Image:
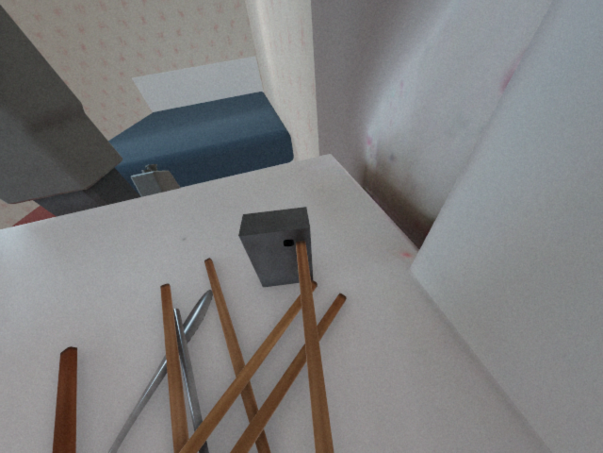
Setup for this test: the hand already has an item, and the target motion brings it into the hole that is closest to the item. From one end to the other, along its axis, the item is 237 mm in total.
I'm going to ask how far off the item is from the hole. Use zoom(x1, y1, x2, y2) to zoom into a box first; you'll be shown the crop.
zoom(250, 200, 350, 300)
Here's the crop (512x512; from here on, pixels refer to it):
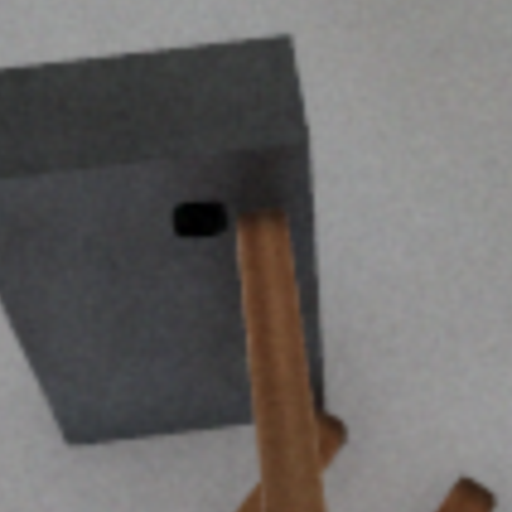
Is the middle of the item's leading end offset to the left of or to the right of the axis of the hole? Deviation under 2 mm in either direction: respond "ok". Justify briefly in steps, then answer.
Leading end at (261, 220), hole at (199, 219)
Gap along the axis ≈ 3.4 mm
Pushed straight in, it lands at (259, 202)
Its miss has a component of 60.8 px to the right
Scale that way ≈ 6.62 px/mm
Offset = 60.8 / 6.62 = 9.2 mm
Final answer: right
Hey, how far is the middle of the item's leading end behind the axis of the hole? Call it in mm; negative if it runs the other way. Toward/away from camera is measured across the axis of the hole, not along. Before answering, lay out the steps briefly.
Leading end at (261, 220), hole at (199, 219)
Gap along the axis ≈ 3.4 mm
Pushed straight in, it lands at (259, 202)
Its miss has a component of 11.5 px toward the viewer
Scale that way ≈ 4.36 px/mm
Offset = 11.5 / 4.36 = 2.6 mm
Final answer: -2.6
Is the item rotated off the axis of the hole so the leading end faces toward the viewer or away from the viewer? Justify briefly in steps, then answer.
Leading end at (261, 220)
30 mm back along its center line: (283, 418)
If it were straight, that would be at (283, 402)
The difference has a component of 18.1 px away from the viewer
At about 4.01 px/mm, that's 18.1 / 4.01 = 4.5 mm
Its tail end leans asin(4.5 / 30) = 9° that way, so its leading end points toward the viewer
Final answer: toward
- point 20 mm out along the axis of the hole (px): (206, 331)
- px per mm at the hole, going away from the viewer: 4.3
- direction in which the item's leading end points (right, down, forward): [-0.10, -0.79, 0.60]
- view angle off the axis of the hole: 49°
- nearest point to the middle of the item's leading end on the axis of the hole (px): (200, 237)
